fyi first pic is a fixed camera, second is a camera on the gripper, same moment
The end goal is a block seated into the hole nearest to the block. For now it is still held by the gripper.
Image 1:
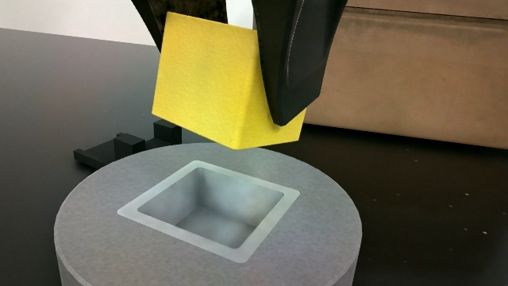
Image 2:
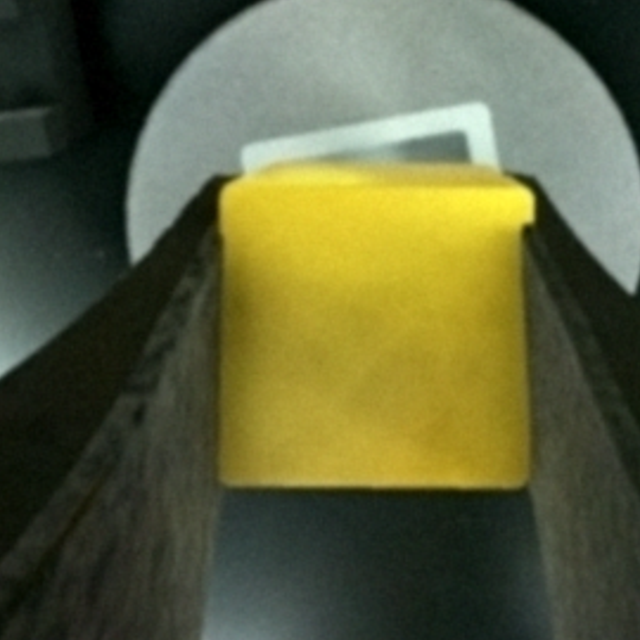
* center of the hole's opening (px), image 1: (214, 201)
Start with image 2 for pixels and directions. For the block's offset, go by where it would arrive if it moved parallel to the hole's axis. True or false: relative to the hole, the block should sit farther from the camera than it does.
True
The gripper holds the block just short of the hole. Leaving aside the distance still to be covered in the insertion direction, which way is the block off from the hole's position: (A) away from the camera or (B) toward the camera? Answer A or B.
B
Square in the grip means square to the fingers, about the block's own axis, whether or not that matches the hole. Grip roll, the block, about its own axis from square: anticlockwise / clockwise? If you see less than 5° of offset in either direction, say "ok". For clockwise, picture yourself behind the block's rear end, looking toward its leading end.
ok
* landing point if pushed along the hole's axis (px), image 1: (224, 196)
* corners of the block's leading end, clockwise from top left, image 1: (149, 113), (221, 111), (300, 140), (234, 151)
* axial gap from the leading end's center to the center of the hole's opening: 25.9 mm
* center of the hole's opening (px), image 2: (385, 236)
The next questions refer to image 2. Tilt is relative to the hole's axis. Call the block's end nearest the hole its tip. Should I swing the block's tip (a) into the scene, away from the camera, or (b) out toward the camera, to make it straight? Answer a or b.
b
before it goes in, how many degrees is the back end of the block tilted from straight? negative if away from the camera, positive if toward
+12°
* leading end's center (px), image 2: (381, 273)
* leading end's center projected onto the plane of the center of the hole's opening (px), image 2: (387, 214)
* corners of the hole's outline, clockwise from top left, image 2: (267, 164), (466, 127), (499, 306), (309, 339)
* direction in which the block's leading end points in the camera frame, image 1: [-0.21, 0.94, 0.25]
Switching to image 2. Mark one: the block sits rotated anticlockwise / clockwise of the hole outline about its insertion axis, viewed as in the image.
clockwise
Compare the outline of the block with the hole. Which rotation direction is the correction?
Counterclockwise
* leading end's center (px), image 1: (227, 127)
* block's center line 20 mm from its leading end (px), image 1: (239, 65)
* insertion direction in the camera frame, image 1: [-0.06, 0.91, 0.41]
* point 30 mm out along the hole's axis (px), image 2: (377, 314)
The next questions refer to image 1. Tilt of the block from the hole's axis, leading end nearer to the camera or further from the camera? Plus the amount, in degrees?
8° nearer
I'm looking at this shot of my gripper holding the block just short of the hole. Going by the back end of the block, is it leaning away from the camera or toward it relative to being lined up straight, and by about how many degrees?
Away from the camera, 8°
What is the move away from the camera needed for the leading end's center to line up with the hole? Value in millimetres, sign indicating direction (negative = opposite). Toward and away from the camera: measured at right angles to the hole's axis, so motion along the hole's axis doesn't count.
-3.2
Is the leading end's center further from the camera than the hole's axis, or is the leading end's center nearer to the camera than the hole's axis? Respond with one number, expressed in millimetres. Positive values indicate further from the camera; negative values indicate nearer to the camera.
3.2
